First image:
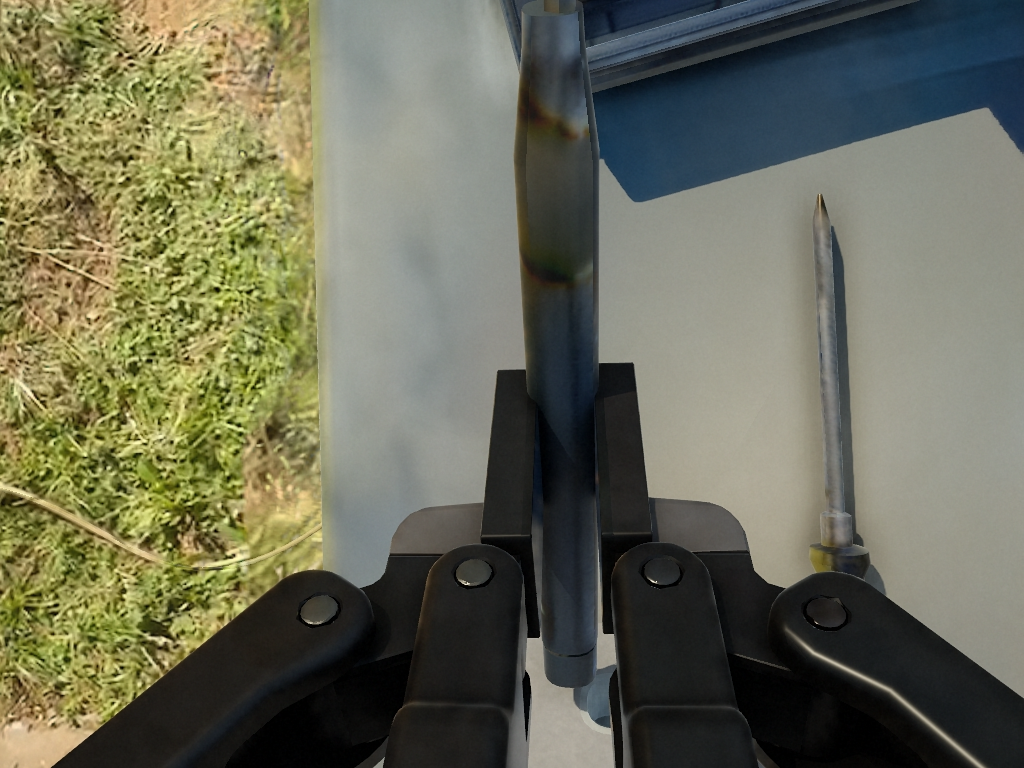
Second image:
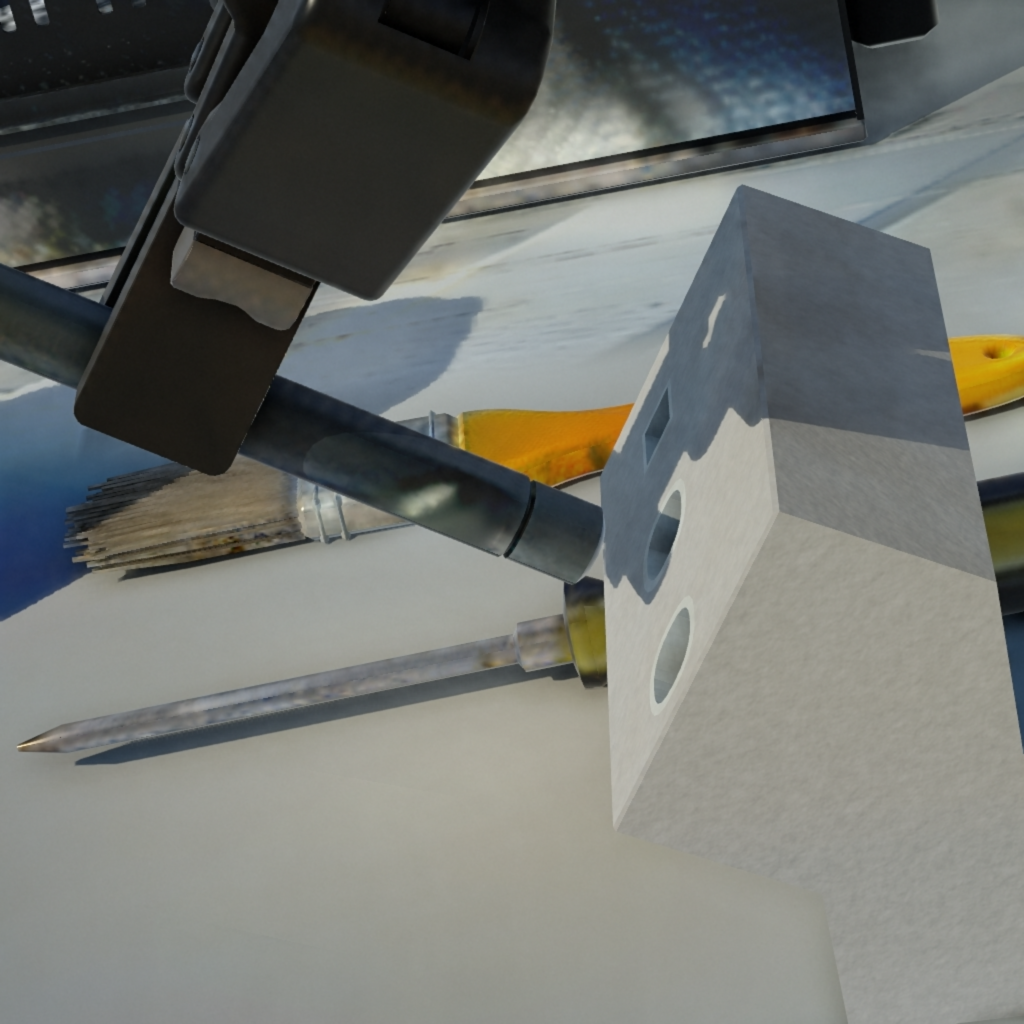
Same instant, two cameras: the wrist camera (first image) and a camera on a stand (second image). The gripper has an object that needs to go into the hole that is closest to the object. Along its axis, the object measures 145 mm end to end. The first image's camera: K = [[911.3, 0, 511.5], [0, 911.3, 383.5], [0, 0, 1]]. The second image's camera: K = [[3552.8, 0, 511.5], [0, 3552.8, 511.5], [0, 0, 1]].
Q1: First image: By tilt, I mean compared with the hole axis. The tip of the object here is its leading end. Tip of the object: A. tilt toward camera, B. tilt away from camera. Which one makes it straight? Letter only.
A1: A

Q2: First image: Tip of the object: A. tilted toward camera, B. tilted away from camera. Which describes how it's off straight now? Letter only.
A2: B

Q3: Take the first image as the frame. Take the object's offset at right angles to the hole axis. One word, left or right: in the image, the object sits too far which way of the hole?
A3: left

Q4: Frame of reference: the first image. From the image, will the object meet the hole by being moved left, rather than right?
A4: No

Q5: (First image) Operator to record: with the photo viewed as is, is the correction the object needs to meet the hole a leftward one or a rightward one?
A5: Rightward
